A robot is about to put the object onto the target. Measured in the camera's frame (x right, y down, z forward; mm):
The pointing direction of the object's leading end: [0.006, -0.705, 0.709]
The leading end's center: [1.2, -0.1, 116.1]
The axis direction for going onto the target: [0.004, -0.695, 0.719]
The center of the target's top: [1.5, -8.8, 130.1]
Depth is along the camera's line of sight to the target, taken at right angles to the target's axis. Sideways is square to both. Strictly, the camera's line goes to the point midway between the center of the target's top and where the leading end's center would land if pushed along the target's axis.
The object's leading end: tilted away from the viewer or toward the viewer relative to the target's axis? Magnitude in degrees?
0.8° toward
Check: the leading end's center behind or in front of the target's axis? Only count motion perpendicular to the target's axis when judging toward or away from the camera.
In front
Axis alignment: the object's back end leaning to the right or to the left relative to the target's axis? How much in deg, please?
0.1° left
